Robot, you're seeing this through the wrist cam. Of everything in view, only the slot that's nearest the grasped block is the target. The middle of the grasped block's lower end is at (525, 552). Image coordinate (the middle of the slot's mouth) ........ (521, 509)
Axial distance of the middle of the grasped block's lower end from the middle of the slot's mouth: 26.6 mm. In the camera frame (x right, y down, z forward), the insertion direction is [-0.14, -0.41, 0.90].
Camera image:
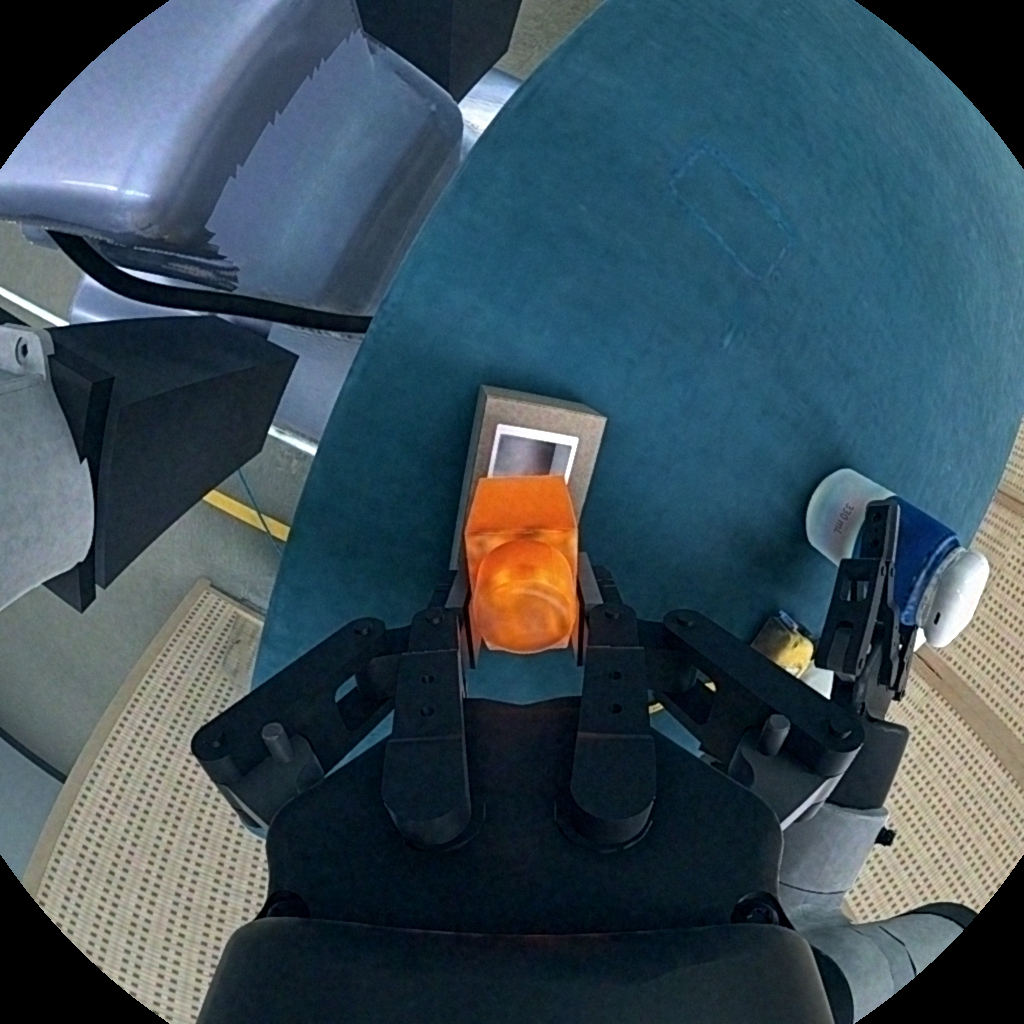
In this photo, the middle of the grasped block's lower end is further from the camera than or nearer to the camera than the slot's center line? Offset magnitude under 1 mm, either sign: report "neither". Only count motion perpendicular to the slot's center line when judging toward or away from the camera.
further
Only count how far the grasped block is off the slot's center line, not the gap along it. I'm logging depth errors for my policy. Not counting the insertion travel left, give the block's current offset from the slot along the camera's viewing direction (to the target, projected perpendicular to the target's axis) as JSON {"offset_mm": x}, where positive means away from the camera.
{"offset_mm": 5}
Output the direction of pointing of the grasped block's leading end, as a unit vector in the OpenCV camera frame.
[0.03, -0.42, 0.91]
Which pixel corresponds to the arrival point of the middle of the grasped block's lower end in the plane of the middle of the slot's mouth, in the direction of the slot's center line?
(514, 522)
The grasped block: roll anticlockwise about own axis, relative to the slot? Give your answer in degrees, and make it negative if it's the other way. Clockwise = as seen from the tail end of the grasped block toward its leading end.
14
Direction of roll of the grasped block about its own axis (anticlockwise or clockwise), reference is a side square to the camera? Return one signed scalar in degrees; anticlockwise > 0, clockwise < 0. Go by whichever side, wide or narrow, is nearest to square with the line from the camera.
2
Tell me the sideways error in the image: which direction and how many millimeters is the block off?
Left, 5 mm
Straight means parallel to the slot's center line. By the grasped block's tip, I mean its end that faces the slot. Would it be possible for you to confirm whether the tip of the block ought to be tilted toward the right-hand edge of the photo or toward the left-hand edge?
It ought to be tilted toward the left-hand edge.
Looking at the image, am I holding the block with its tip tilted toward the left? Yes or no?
No
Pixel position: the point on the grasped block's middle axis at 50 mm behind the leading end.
(524, 643)
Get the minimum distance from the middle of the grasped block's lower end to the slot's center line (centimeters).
0.7 cm
